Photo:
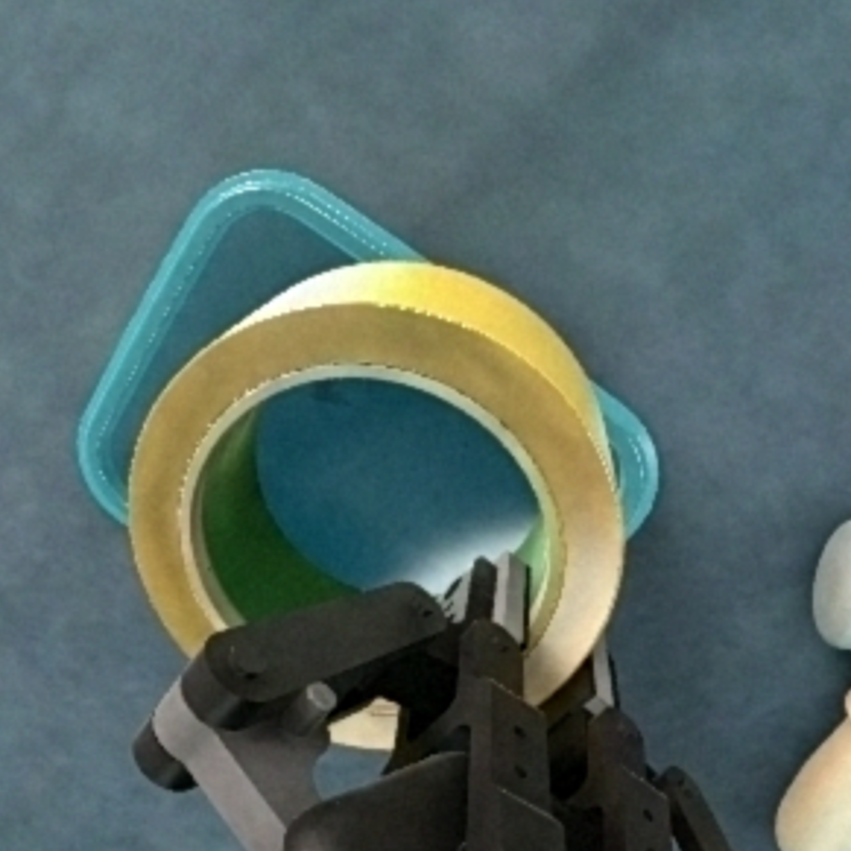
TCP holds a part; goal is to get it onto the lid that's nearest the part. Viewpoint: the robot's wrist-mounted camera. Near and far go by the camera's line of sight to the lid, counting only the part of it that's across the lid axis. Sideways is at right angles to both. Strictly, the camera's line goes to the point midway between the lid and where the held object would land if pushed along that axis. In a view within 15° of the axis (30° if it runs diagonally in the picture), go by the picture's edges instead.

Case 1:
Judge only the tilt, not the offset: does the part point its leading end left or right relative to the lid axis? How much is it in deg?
0°
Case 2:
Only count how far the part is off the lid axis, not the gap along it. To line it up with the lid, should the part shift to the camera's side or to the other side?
the other side
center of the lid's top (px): (346, 473)
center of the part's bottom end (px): (398, 468)
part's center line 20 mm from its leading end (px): (385, 501)
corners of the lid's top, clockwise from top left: (236, 151), (682, 469), (437, 728), (60, 479)
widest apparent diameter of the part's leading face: 408 px
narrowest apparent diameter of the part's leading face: 374 px
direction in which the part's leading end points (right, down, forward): [0.13, -0.43, 0.90]
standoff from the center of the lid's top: 5.3 mm
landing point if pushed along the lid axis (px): (401, 460)
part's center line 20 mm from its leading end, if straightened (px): (385, 500)
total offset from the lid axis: 15.6 mm
